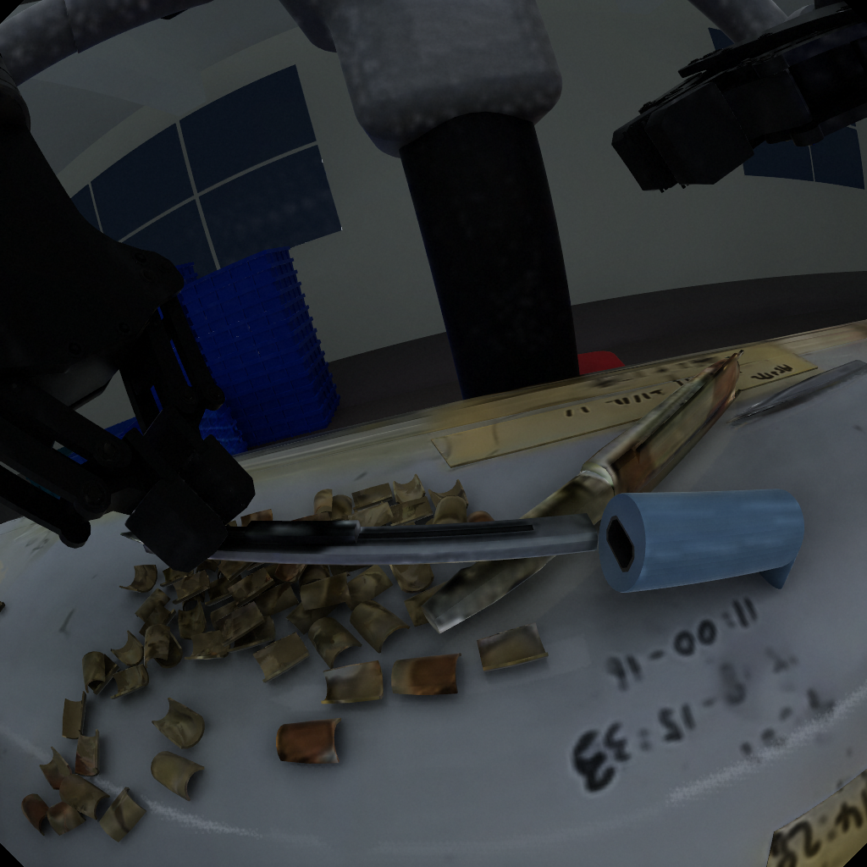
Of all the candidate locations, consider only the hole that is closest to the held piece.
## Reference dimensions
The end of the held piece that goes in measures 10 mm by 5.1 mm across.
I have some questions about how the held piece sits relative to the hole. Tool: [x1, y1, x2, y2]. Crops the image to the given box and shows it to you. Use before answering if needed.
[460, 400, 690, 630]
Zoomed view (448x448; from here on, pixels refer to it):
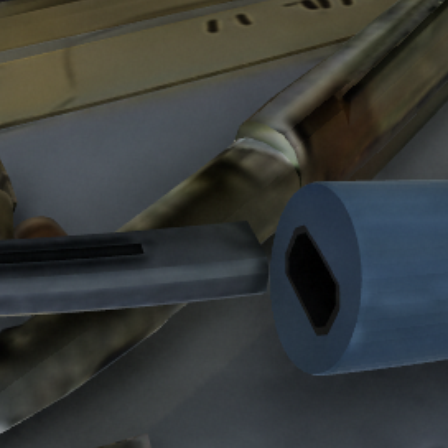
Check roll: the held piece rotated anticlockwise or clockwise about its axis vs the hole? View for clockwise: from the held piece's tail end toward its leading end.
anticlockwise
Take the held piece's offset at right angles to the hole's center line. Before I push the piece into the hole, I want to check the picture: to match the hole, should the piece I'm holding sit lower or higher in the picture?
lower
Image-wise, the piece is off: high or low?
High
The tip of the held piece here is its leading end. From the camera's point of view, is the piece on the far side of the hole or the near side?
The far side
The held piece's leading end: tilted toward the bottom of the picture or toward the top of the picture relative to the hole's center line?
up
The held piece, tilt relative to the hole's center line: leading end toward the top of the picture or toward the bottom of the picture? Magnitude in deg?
up, 4 degrees
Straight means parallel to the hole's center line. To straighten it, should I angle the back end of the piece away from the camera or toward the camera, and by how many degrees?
Toward the camera, 8 degrees
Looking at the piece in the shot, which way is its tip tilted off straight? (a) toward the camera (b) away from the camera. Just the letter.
a
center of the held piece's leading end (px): [254, 256]
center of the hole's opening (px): [311, 278]
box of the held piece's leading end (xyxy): [241, 221, 268, 293]
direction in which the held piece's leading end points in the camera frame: [1.00, -0.06, -0.06]
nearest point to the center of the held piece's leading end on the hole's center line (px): [288, 280]
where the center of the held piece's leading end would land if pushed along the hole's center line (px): [275, 256]
